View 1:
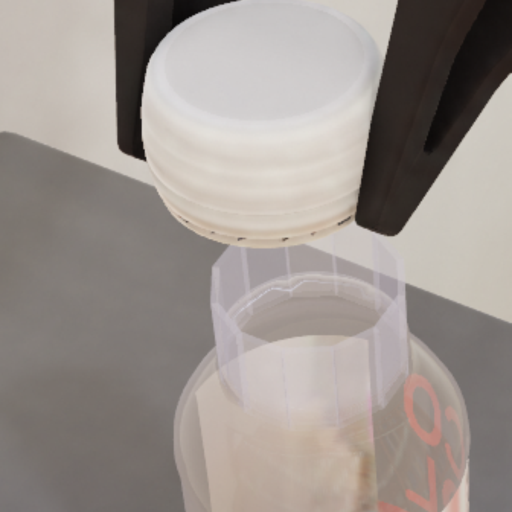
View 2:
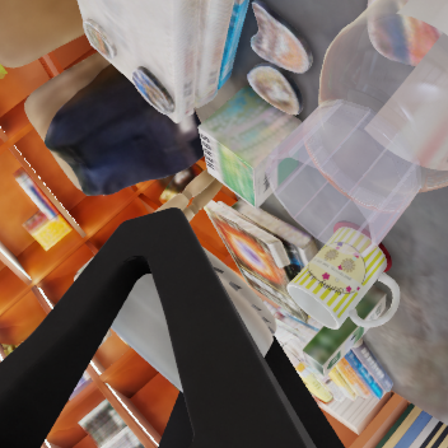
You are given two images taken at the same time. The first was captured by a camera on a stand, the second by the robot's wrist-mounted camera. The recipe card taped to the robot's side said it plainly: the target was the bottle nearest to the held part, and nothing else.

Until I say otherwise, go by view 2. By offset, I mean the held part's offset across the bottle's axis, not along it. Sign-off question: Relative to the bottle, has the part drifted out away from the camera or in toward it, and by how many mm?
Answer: Out away from the camera, 2.3 mm
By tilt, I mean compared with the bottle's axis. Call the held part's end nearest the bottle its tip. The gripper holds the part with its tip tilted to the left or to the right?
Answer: The tip is tilted to the left.
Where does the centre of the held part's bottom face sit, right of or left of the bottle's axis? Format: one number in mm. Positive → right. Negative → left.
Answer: -6.0
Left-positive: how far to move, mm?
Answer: -6.0 mm
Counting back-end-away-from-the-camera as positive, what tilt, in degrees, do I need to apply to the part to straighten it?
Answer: 4 degrees
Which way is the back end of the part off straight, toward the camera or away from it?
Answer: Toward the camera, by 4°.
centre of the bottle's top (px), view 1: (307, 281)
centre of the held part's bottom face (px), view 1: (269, 176)
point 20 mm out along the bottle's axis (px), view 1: (300, 202)
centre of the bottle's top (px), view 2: (318, 207)
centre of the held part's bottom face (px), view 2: (213, 281)
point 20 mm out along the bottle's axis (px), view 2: (265, 264)
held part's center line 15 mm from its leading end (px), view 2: (171, 327)
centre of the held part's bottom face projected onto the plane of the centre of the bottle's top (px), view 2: (298, 194)
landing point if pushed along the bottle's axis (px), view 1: (282, 300)
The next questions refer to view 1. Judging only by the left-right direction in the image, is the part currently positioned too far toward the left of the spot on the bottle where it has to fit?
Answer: Yes
